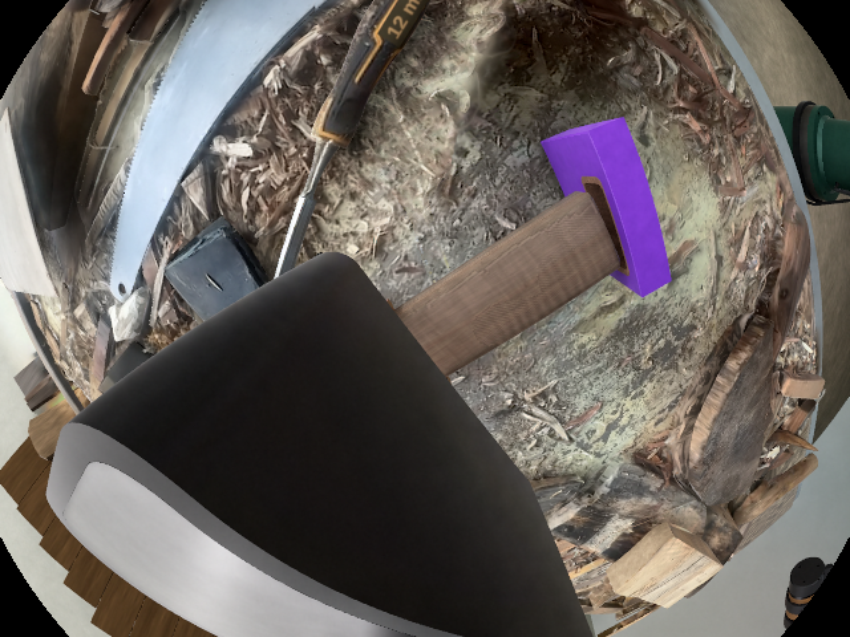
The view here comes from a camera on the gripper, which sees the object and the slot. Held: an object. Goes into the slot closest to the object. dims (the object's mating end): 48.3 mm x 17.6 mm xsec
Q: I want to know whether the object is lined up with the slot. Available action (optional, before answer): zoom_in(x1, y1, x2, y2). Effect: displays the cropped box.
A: zoom_in(380, 80, 720, 420)
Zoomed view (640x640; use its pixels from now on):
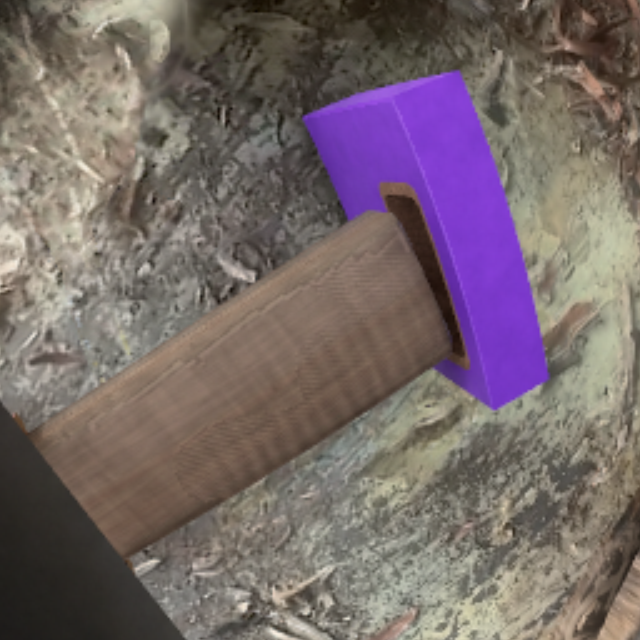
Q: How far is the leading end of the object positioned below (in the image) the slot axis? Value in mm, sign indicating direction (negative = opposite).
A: 0
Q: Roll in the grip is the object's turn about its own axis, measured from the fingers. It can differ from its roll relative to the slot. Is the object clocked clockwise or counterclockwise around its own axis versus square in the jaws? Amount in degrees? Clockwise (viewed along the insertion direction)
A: 3° clockwise
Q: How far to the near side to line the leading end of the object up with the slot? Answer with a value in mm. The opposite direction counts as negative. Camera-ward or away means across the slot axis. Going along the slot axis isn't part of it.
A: -2
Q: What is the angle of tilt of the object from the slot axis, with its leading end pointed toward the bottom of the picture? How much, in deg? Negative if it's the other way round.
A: -6
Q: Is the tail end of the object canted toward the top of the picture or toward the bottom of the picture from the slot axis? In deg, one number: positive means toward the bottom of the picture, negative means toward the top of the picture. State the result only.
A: 6
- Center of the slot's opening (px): x=427, y=276
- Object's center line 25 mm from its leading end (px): x=351, y=322
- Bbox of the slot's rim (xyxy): [382, 193, 467, 361]
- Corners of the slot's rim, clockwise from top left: x=382, y=193, x=415, y=197, x=467, y=361, x=434, y=342
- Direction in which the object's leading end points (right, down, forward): [0.82, -0.53, -0.22]
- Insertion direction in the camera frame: [0.87, -0.44, -0.22]
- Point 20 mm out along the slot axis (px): x=372, y=303
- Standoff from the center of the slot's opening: 4 mm
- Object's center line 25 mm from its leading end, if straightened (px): x=346, y=314
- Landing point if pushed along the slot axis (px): x=428, y=273
